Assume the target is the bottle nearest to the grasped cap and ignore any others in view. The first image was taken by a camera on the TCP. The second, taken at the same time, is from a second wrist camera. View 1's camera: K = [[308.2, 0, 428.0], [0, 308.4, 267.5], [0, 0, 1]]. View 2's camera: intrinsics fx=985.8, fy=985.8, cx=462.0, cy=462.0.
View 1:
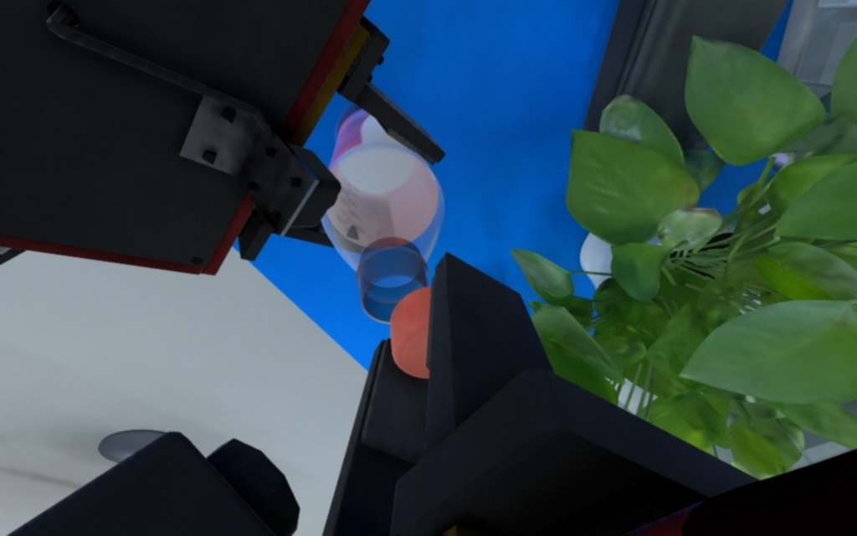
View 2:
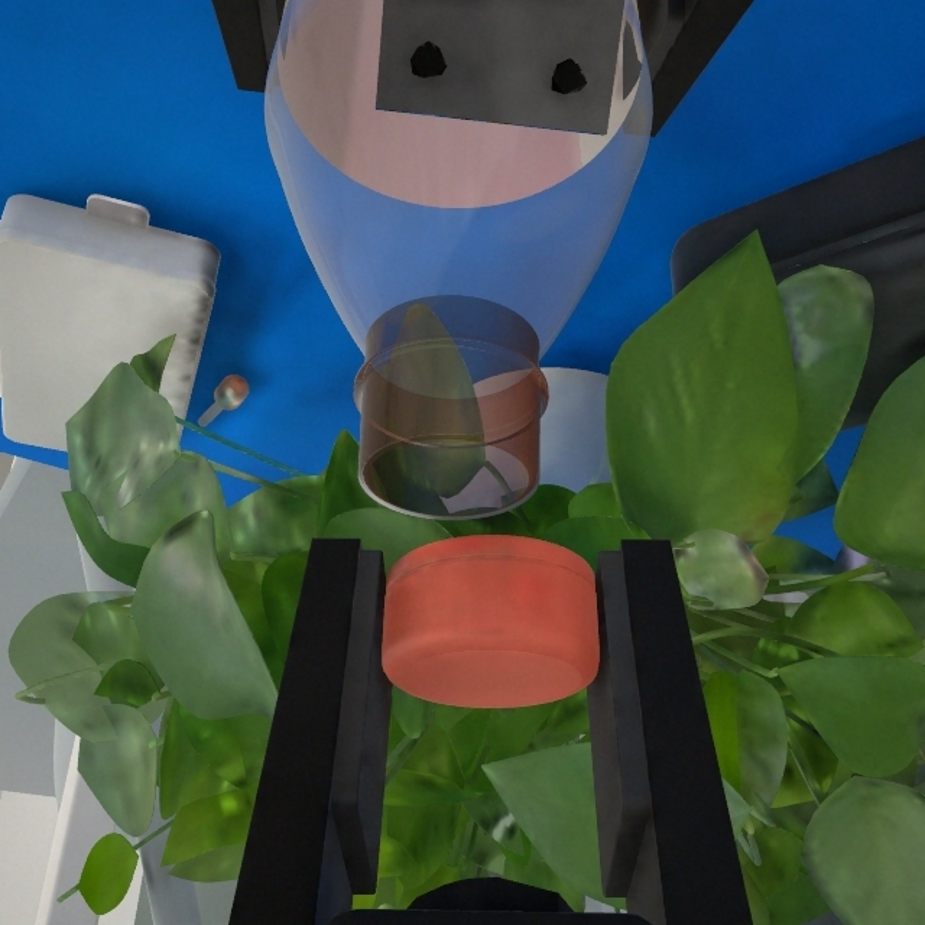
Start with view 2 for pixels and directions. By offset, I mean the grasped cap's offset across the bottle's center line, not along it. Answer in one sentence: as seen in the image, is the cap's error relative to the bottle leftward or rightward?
Its error is rightward.
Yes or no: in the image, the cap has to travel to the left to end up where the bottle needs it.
Yes
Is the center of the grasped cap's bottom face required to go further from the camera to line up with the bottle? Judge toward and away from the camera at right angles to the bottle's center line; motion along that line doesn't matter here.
no
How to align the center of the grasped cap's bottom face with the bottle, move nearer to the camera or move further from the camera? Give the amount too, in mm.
10.1 mm nearer
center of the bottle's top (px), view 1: [396, 300]
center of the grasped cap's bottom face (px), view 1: [433, 317]
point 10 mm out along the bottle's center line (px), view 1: [398, 320]
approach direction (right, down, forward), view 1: [-0.17, -0.61, 0.78]
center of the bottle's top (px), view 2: [448, 480]
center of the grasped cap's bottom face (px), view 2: [490, 578]
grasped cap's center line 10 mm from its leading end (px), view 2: [490, 645]
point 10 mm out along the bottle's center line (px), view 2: [446, 545]
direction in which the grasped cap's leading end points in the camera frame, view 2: [0.01, -0.86, 0.51]
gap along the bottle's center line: 10.4 mm
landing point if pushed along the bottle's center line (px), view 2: [491, 514]
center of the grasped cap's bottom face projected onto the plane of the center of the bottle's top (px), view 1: [428, 297]
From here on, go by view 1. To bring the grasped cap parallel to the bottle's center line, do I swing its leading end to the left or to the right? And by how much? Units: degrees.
0°
